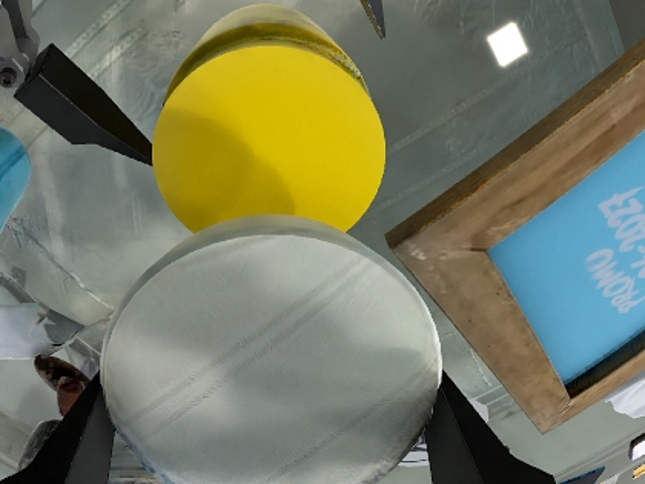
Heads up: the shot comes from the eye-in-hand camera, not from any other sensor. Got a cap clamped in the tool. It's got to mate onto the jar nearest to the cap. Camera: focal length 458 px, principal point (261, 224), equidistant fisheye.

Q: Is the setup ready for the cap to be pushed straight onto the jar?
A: No. Tilt the cap's back end 21° to the far side, pivoting on its leading end. Move the cap 0.5 mm right and 25.1 mm to the near side. Then guide it straight on.
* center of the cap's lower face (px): (270, 356)
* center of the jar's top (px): (268, 163)
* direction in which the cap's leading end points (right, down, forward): [0.00, -0.20, 0.98]
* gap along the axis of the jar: 34.6 mm
